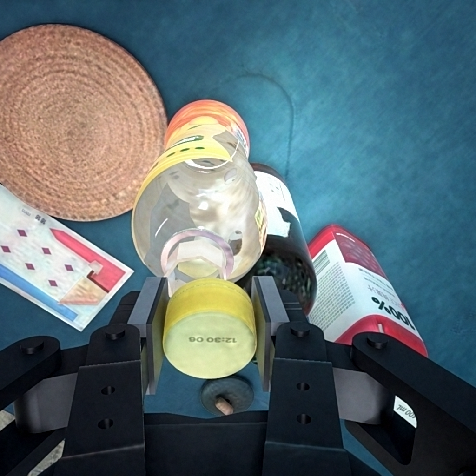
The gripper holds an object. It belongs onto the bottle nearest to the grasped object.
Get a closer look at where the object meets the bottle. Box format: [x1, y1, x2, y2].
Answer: [120, 210, 280, 370]
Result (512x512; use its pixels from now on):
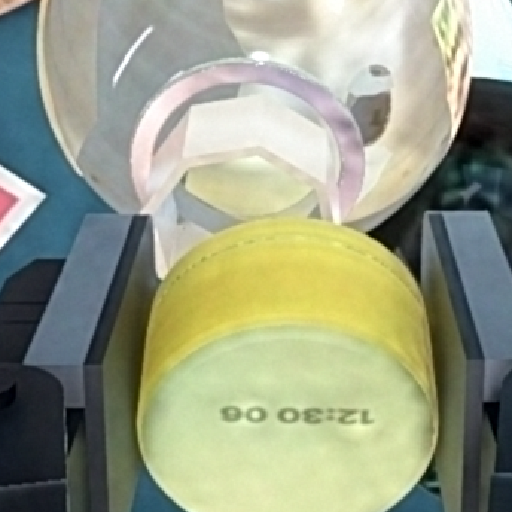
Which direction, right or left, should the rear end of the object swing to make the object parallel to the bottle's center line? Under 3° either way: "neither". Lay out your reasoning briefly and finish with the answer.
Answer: Leading end at [289, 327]
10 mm back along its center line: [288, 390]
If it were straight, that would be at [287, 387]
The difference has a component of 1.7 px right
At about 9.68 px/mm, that's 1.7 / 9.68 = 0.2 mm
Its rear end leans asin(0.2 / 10) = 1° that way, so its leading end points left
Answer: neither
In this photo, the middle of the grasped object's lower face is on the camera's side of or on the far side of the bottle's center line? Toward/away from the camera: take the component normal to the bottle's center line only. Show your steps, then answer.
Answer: Leading end at [289, 327], bottle at [241, 231]
Gap along the axis ≈ 22.5 mm
Pushed straight on, it lands at [292, 214]
Its miss has a component of 20.7 px towards the camera
Scale that way ≈ 6.75 px/mm
Offset = 20.7 / 6.75 = 3.1 mm
Answer: Camera's side
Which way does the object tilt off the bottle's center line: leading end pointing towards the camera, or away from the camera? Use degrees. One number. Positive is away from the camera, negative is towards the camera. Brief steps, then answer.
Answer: Leading end at [289, 327]
10 mm back along its center line: [288, 390]
If it were straight, that would be at [287, 387]
The difference has a component of 3.3 px away from the camera
At about 7.55 px/mm, that's 3.3 / 7.55 = 0.4 mm
Its rear end leans asin(0.4 / 10) = 2° that way, so its leading end points towards the camera
Answer: -2
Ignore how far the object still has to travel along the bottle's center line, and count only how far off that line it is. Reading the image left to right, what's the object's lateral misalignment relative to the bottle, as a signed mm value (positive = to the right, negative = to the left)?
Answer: +6.3 mm
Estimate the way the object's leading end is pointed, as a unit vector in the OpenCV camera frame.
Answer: [-0.05, -0.51, 0.86]
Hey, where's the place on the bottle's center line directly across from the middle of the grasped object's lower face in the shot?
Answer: [230, 346]
